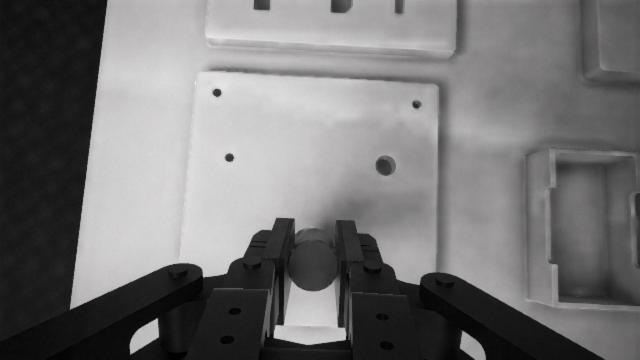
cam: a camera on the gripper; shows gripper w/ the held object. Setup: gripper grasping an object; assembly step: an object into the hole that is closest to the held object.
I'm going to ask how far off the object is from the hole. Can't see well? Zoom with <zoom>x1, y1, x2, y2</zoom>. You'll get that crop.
<zoom>250, 200, 350, 300</zoom>
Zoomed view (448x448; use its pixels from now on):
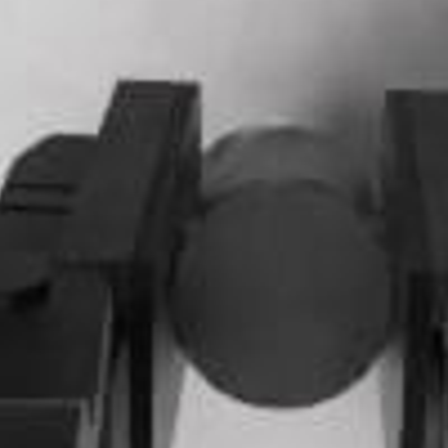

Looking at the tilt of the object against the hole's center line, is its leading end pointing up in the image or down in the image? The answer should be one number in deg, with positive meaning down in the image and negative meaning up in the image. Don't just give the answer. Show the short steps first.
Leading end at (289, 211)
30 mm back along its center line: (285, 255)
If it were straight, that would be at (293, 223)
The difference has a component of 32.1 px down in the image
At about 12.83 px/mm, that's 32.1 / 12.83 = 2.5 mm
Its back end leans asin(2.5 / 30) = 5° that way, so its leading end points up in the image
=> -5

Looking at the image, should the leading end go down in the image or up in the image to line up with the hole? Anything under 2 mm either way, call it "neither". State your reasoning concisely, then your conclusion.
Leading end at (289, 211), hole at (268, 211)
Gap along the axis ≈ 2.9 mm
Pushed straight in, it lands at (289, 210)
Its miss has a component of 1.6 px up in the image
Scale that way ≈ 10.5 px/mm
Offset = 1.6 / 10.5 = 0.2 mm
=> neither

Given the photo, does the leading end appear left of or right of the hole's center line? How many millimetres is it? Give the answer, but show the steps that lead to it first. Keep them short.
Leading end at (289, 211), hole at (268, 211)
Gap along the axis ≈ 2.9 mm
Pushed straight in, it lands at (289, 210)
Its miss has a component of 21.0 px right
Scale that way ≈ 10.38 px/mm
Offset = 21.0 / 10.38 = 2.0 mm
=> 2.0 mm right
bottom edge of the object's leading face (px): (289, 296)
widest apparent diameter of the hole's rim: 181 px
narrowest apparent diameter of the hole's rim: 177 px
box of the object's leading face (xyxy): [204, 126, 374, 296]
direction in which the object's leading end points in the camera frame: [0.00, 0.04, 1.00]
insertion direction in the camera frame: [-0.02, 0.13, 0.99]
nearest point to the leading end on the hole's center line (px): (268, 212)
